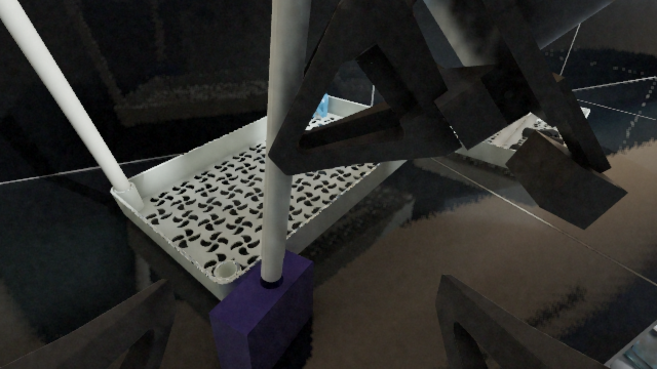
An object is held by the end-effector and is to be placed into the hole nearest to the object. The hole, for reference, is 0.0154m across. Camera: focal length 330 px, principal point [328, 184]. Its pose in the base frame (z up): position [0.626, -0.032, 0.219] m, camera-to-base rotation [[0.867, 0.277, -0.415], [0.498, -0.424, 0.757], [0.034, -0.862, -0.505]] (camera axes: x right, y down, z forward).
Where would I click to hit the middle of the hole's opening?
[271, 280]

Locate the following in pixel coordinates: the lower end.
[271, 275]

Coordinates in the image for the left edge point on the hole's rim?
[259, 281]

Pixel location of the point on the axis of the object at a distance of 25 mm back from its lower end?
[273, 245]

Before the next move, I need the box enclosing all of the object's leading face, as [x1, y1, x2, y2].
[260, 267, 281, 283]

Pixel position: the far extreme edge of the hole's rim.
[271, 271]

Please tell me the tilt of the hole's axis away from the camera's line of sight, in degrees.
44

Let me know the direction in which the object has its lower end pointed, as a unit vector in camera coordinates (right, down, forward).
[-0.14, 0.85, 0.50]

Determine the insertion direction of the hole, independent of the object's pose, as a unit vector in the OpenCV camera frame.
[-0.03, 0.86, 0.51]

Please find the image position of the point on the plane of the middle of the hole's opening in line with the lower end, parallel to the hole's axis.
[271, 284]

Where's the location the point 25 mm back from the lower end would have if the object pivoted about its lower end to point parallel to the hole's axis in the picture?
[268, 244]

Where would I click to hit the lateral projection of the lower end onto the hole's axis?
[271, 271]

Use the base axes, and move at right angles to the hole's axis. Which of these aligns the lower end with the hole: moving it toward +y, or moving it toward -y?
+y

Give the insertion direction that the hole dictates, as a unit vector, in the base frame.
[0.00, 0.00, -1.00]

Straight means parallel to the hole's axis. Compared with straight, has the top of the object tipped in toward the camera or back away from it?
It has tipped 2 degrees in toward the camera.

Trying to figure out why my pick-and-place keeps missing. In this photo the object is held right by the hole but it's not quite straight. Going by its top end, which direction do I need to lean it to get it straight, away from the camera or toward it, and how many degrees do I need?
Away from the camera, 2°

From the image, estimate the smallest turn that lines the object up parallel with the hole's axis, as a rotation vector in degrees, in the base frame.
[3, -5, 0]

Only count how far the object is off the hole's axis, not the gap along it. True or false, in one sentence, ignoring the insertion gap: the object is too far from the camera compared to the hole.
False, it is not too far from the camera.

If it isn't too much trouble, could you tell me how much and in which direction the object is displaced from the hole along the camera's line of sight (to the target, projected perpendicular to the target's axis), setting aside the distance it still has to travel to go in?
3.8 mm toward the camera

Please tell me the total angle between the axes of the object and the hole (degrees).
6
